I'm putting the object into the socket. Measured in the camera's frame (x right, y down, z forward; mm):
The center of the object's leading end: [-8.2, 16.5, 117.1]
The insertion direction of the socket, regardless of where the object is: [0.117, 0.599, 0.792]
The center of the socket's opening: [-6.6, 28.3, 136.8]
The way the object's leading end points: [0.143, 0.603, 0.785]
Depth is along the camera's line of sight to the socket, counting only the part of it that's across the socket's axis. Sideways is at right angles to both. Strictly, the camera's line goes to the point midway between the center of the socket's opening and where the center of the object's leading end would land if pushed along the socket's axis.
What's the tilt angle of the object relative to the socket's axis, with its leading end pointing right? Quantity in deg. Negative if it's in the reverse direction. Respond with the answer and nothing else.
1.3
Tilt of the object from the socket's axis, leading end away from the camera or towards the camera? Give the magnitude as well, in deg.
Towards, 0.9°
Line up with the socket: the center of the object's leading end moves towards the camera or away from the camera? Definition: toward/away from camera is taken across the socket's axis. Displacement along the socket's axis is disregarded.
Away
